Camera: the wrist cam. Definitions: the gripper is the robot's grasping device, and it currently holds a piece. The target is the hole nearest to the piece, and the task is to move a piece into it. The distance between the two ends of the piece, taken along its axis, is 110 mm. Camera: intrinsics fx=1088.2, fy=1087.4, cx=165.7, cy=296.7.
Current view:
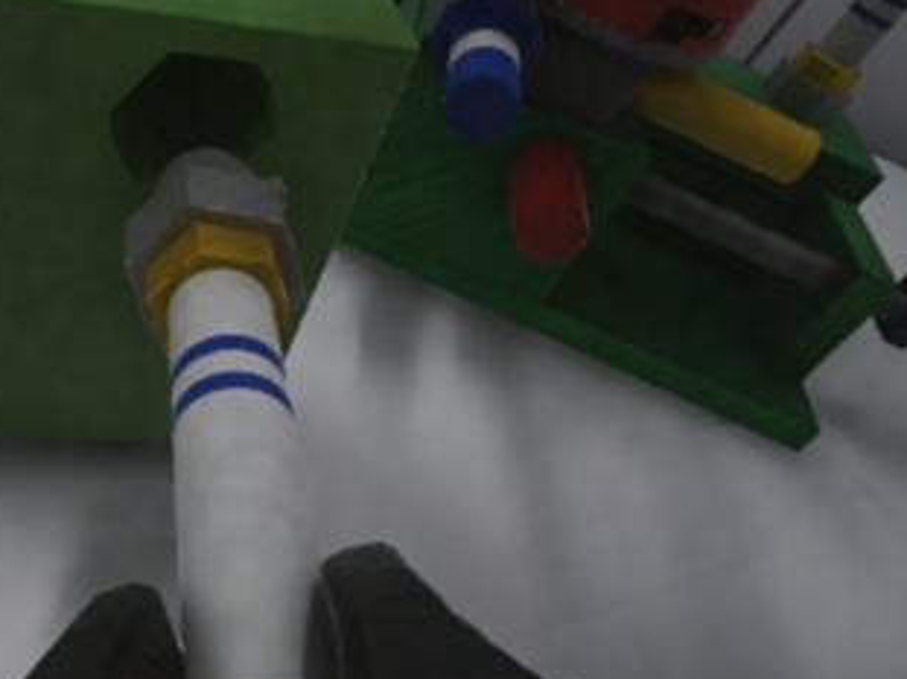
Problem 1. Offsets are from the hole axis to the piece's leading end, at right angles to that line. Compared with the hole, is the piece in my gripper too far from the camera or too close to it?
It's too far from the camera.
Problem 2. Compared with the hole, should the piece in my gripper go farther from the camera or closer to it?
It should go closer to the camera.
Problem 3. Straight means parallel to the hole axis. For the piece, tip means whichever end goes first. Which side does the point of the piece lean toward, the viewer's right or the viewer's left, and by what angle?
The viewer's right, 4°
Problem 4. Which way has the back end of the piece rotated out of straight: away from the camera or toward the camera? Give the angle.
Toward the camera, 12°
